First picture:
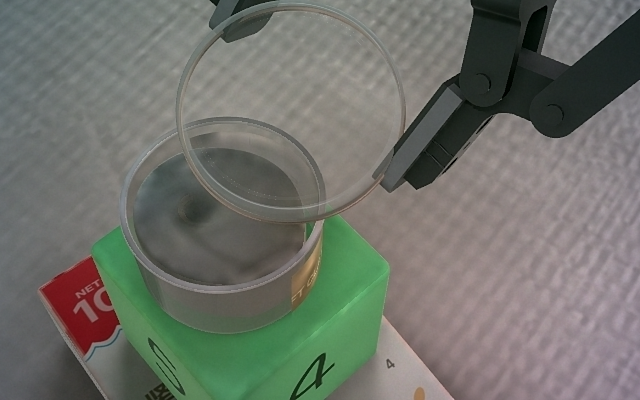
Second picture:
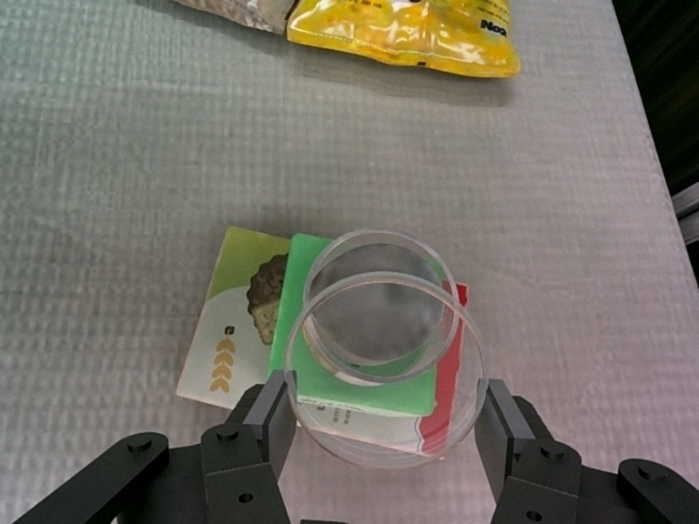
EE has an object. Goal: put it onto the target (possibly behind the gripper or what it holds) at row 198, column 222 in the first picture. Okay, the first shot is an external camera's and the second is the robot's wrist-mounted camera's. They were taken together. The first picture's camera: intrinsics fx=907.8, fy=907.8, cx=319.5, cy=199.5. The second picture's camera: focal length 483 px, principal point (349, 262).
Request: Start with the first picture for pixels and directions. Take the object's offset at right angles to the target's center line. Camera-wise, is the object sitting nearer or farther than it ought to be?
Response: farther
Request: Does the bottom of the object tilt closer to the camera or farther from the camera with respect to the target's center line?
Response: Farther
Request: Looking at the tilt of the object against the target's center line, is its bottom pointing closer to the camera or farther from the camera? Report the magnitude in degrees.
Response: Farther, 19°
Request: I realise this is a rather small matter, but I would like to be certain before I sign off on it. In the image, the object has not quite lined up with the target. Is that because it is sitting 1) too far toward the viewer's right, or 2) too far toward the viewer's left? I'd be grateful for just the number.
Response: 1
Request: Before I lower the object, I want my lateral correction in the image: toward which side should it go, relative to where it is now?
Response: The left.
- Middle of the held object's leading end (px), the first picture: (291, 112)
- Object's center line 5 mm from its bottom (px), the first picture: (289, 107)
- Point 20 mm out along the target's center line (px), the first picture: (217, 158)
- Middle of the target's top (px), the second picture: (383, 300)
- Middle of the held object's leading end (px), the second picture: (384, 364)
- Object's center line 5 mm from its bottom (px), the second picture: (385, 358)
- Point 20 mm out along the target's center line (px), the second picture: (396, 286)
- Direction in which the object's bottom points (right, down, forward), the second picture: [0.03, 0.57, 0.82]
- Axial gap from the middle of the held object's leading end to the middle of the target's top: 18.3 mm
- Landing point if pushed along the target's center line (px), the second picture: (373, 370)
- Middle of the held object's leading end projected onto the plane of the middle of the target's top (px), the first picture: (291, 150)
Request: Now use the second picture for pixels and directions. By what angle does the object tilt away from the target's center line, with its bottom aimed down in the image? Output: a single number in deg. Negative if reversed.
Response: 17
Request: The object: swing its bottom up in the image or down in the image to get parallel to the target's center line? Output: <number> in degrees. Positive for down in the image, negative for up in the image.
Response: -17
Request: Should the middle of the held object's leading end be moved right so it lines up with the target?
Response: Yes
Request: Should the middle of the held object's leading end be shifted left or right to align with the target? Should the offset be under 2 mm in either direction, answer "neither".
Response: Right
